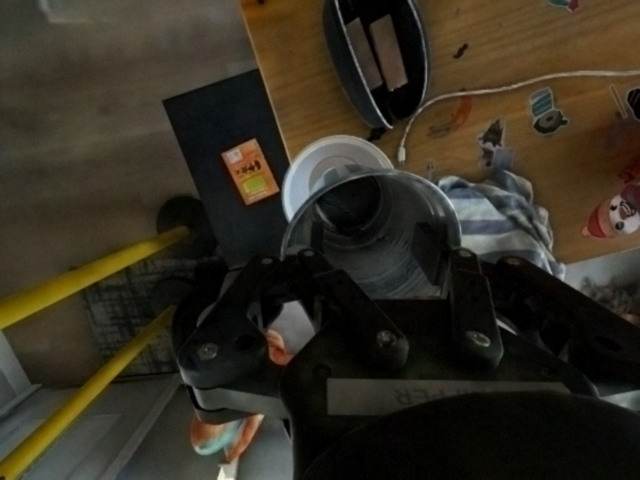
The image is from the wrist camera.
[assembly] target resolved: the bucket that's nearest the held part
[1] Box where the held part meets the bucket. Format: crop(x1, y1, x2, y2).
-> crop(240, 70, 490, 320)
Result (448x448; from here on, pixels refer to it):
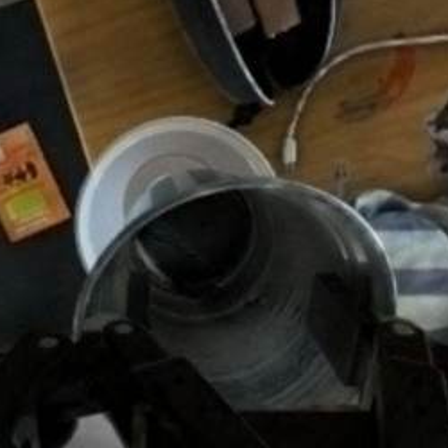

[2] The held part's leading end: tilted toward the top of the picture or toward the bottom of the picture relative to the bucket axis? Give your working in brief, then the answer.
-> Leading end at (190, 229)
50 mm back along its center line: (201, 260)
If it were straight, that would be at (196, 244)
The difference has a component of 16.6 px toward the bottom of the picture
At about 2.24 px/mm, that's 16.6 / 2.24 = 7.4 mm
Its tail end leans asin(7.4 / 50) = 9° that way, so its leading end points toward the top of the picture
So: Up
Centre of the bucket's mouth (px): (179, 229)
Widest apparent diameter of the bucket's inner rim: 203 px
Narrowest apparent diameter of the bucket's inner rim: 197 px
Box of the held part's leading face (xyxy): [131, 169, 249, 283]
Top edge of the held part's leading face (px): (193, 168)
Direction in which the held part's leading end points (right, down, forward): [-0.01, -0.42, 0.91]

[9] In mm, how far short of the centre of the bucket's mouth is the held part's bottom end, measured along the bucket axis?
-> Can't tell exactly from nearly end-on: about 0 to 23 mm. A side view would help.
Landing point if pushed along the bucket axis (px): (189, 228)
